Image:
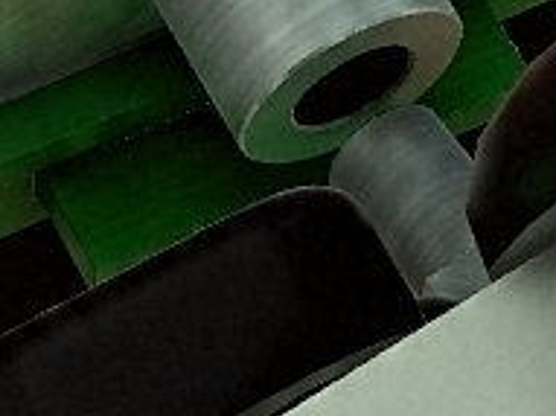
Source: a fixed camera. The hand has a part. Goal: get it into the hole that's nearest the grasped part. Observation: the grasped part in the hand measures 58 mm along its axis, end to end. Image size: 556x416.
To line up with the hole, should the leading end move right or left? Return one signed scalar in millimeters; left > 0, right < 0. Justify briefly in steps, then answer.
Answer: Leading end at (381, 148), hole at (352, 88)
Gap along the axis ≈ 5.6 mm
Pushed straight in, it lands at (347, 91)
Its miss has a component of 6.5 px left
Scale that way ≈ 12.76 px/mm
Offset = 6.5 / 12.76 = 0.5 mm
Answer: -0.5

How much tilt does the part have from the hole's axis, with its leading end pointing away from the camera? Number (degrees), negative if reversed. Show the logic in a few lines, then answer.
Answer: If it were straight, the part would be seen about 70° from end-on
It's seen about 59° from end-on
Its rear end leans 70 - 59 = 11° towards the camera, so its leading end points away from the camera
Answer: 11

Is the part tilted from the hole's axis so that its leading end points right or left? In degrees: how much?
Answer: Left, 7°
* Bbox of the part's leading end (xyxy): [326, 101, 435, 195]
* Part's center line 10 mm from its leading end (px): (450, 236)
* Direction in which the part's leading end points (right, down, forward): [-0.52, -0.70, 0.49]
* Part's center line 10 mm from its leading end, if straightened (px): (443, 253)
